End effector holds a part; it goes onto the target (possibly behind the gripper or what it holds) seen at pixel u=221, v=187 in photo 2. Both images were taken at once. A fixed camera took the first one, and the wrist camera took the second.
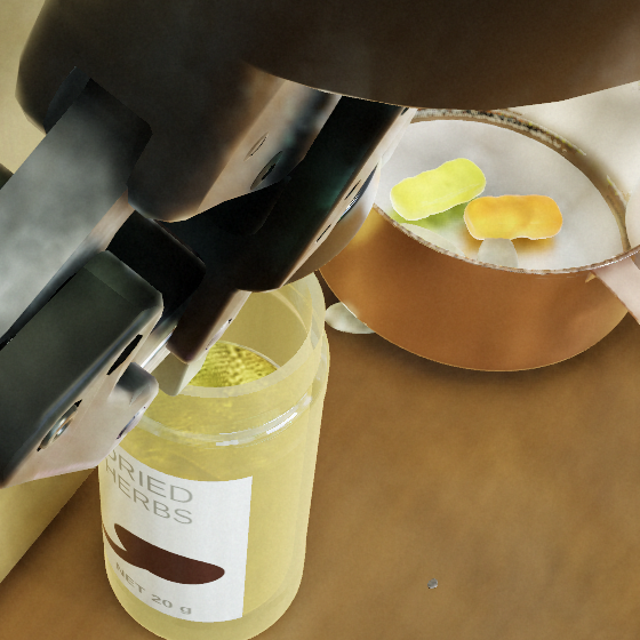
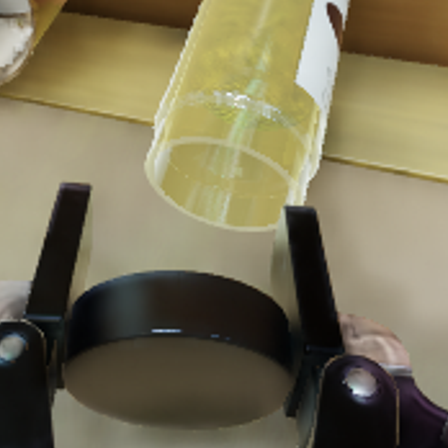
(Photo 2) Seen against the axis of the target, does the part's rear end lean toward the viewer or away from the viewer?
Toward
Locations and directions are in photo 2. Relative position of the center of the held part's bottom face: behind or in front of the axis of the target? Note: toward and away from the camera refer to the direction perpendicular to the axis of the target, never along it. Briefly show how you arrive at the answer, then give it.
Photo 2: leading end at [177, 327], target at [221, 187]
Photo 1: leading end at [231, 161], target at [210, 305]
Let g be the gap along the axis, d the offset away from photo 2's camera, and s the offset to the right in photo 2
s ≈ -0.7 mm
In photo 2 it looks 29.5 mm out along the axis: 0.85 g + 0.52 d = 29.5
In photo 1 it looks 2.5 mm across the axis (right is positive): -0.76 d - 0.65 s = 2.5
Solving: g = 36.4 mm, d = -2.7 mm
=> In front
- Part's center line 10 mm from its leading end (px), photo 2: [176, 378]
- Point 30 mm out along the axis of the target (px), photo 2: [187, 304]
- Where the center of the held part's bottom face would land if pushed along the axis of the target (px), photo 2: [220, 181]
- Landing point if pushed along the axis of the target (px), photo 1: [225, 311]
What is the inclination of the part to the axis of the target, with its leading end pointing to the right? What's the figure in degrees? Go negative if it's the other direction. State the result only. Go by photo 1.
+3
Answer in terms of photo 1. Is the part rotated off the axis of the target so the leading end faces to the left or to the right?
Right
